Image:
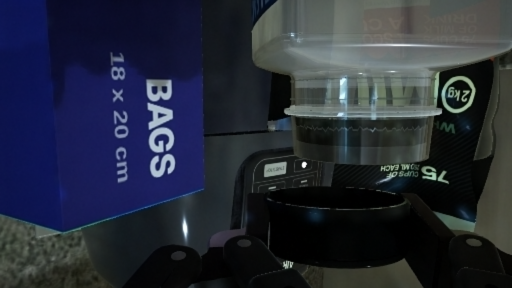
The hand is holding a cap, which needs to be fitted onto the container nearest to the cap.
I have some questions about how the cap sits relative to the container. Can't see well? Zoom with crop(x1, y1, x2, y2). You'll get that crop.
crop(160, 8, 440, 288)
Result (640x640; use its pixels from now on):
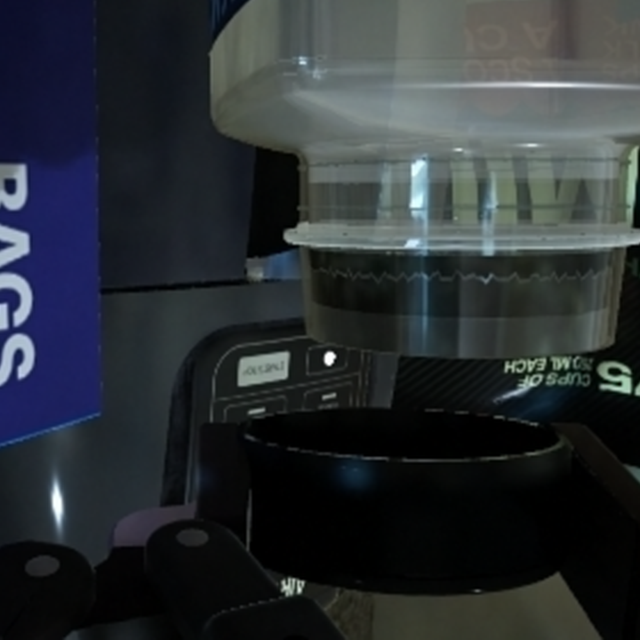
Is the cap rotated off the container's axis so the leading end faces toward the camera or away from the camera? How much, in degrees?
4.6 deg away
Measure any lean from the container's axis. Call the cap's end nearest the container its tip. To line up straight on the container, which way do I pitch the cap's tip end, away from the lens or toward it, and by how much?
Toward the lens, 4.6°
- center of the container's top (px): (454, 334)
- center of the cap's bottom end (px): (396, 429)
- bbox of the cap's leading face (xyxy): [233, 407, 569, 461]
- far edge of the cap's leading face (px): (401, 407)
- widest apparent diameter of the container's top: 308 px
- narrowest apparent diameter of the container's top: 42 px
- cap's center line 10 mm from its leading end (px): (395, 489)
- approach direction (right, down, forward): [-0.01, -0.99, -0.12]
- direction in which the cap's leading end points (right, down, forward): [0.01, -1.00, -0.04]
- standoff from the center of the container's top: 1.63 cm
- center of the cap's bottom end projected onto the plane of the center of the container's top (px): (398, 333)
